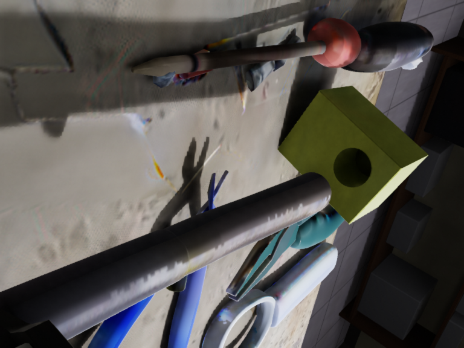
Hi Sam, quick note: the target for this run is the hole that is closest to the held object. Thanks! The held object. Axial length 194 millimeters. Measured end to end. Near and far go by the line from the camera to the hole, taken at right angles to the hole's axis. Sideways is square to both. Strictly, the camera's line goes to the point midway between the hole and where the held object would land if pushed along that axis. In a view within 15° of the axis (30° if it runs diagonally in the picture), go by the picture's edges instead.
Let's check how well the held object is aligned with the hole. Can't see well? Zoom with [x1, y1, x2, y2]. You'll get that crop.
[210, 30, 460, 280]
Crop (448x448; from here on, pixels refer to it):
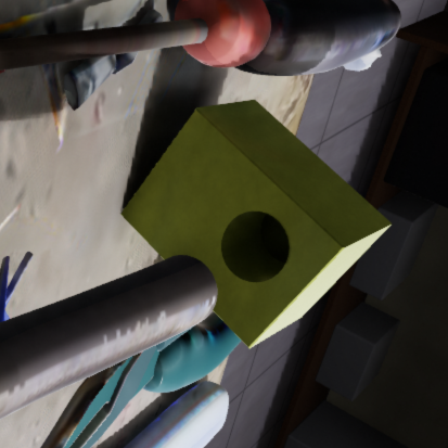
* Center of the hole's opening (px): (254, 246)
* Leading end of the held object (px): (185, 289)
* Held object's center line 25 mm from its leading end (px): (128, 315)
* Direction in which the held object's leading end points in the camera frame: [0.64, -0.21, 0.74]

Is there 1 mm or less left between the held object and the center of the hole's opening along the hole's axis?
No
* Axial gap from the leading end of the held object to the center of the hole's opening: 34 mm
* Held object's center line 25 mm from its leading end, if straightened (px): (128, 314)
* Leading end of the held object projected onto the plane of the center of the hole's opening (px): (247, 261)

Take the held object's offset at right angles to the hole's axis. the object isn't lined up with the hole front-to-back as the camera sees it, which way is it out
back, away from the camera

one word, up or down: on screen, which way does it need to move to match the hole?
up

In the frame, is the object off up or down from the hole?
down

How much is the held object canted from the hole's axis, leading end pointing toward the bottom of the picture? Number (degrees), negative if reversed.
0
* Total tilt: 1°
